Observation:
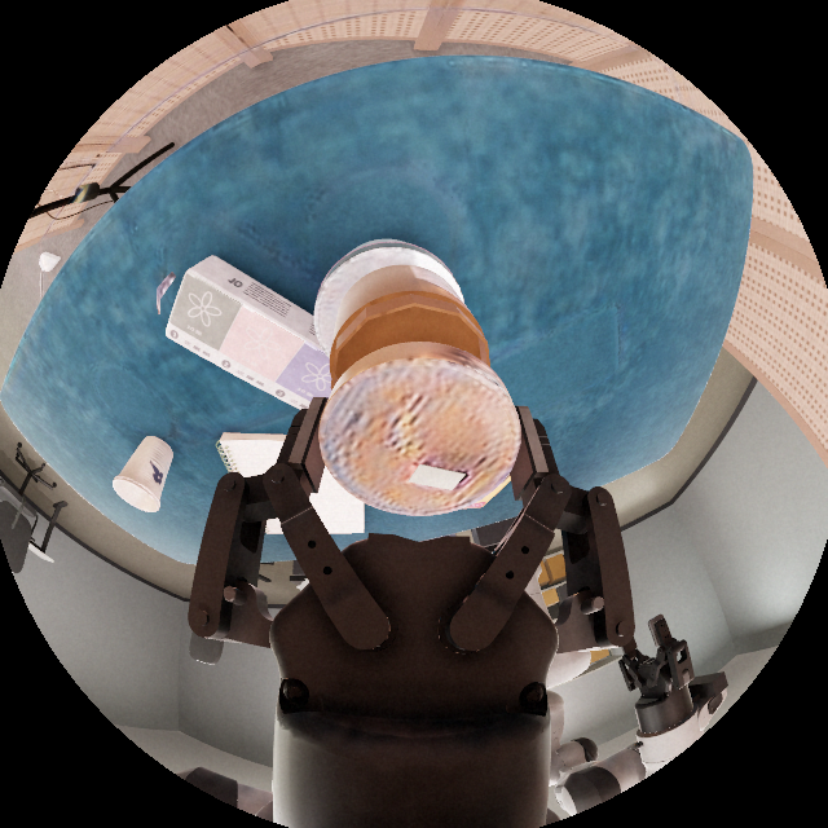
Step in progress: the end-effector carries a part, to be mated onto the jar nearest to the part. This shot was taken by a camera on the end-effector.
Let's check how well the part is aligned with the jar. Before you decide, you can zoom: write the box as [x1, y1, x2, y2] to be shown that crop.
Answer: [190, 230, 520, 560]
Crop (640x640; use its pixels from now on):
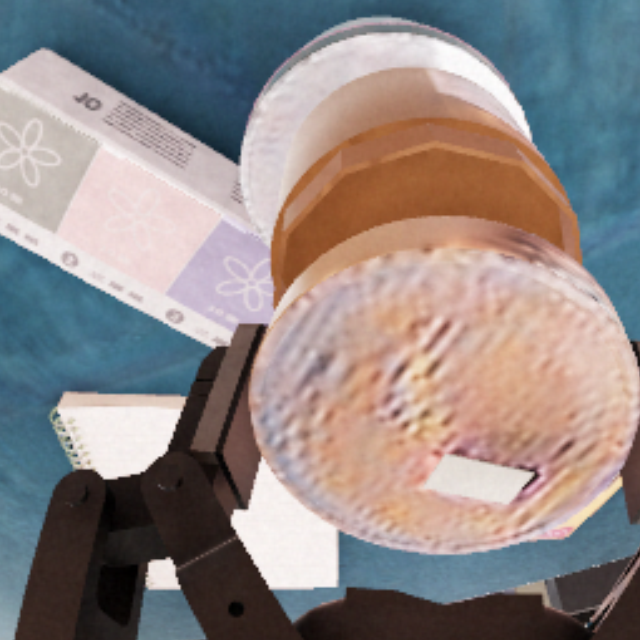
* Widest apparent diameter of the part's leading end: 363 px
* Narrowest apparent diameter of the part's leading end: 296 px
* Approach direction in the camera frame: [-0.14, -0.68, 0.72]
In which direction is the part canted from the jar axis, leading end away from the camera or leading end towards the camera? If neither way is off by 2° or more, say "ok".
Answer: Away
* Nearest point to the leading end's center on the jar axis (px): (446, 350)
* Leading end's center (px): (445, 391)
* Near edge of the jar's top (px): (401, 145)
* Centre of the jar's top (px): (433, 292)
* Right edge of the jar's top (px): (586, 260)
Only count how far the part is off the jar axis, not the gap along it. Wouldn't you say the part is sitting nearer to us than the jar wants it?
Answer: No
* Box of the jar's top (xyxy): [274, 142, 584, 400]
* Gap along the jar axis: 20.7 mm
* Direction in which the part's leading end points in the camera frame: [0.01, -0.56, 0.83]
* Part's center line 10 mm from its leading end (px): (445, 419)
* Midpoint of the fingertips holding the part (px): (446, 343)
